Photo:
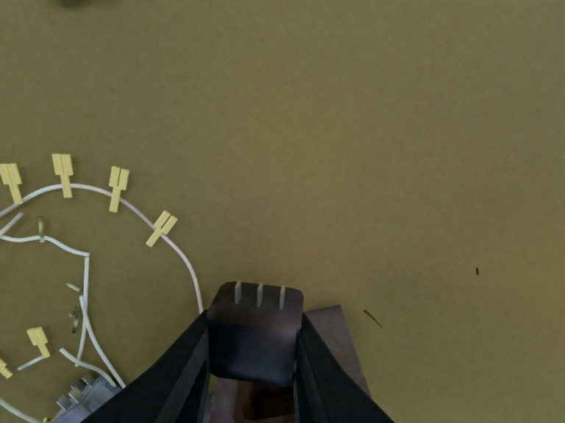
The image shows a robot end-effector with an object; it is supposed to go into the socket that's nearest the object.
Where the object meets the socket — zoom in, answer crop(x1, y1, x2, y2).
crop(150, 213, 360, 423)
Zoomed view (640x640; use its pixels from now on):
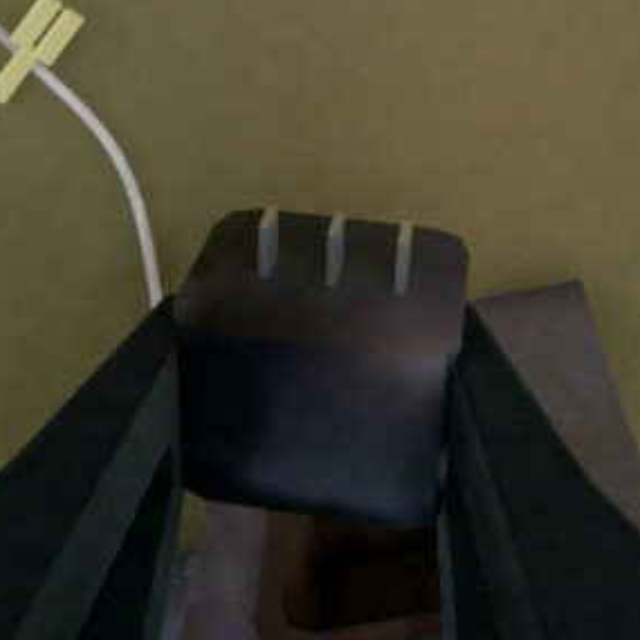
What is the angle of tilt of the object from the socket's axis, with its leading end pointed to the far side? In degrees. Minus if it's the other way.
7
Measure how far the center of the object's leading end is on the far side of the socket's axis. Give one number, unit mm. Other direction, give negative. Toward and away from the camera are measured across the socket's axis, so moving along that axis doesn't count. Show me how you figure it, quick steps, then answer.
Leading end at (324, 433), socket at (402, 533)
Gap along the axis ≈ 27.3 mm
Pushed straight in, it lands at (376, 616)
Its miss has a component of 68.0 px to the near side
Scale that way ≈ 6.78 px/mm
Offset = 68.0 / 6.78 = 10.0 mm
=> -10.0
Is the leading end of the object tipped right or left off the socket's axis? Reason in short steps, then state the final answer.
Leading end at (324, 433)
20 mm back along its center line: (328, 284)
If it were straight, that would be at (281, 281)
The difference has a component of 45.1 px right
At about 9.79 px/mm, that's 45.1 / 9.79 = 4.6 mm
Its rear end leans asin(4.6 / 20) = 13° that way, so its leading end points left
=> left
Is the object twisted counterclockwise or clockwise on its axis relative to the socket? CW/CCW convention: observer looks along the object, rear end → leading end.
clockwise
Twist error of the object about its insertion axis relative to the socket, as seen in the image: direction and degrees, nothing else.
clockwise 8°
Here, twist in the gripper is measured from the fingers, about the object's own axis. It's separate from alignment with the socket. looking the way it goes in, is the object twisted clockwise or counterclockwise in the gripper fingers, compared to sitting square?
clockwise
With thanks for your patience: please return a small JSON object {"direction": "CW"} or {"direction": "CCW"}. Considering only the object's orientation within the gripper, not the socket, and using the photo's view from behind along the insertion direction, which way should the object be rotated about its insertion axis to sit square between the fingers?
{"direction": "CCW"}
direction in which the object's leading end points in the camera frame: [-0.05, 0.93, 0.35]
